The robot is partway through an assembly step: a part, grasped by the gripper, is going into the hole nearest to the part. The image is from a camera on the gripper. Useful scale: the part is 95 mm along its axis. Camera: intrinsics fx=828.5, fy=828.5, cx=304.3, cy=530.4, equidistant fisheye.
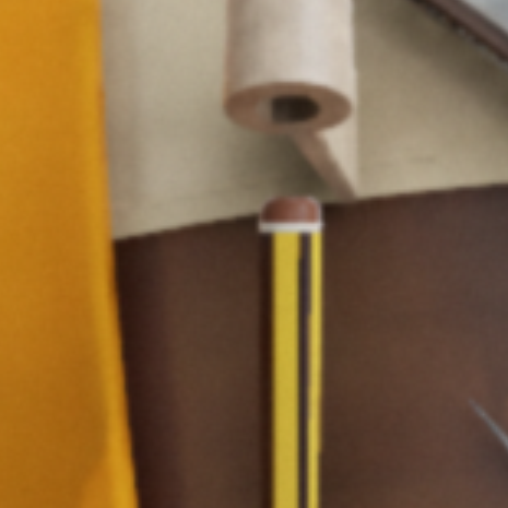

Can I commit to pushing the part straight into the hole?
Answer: No. Swing the part's rear end 19 degrees closer to the camera, pivoting on its leading end. Shift the part 5.0 mm farther from the camera. Then guide it straight in.

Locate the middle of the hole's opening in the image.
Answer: (288, 109)

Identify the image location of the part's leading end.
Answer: (290, 196)

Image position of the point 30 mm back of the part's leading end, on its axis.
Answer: (289, 454)

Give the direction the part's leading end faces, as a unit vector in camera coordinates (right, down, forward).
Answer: [0.01, -0.92, -0.39]

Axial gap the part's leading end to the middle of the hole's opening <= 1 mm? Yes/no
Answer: No

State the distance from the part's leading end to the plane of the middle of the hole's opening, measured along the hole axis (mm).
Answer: 13.2 mm

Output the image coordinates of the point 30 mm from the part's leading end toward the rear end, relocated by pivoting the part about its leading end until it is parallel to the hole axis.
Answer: (291, 467)

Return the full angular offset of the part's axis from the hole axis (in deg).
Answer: 19 degrees
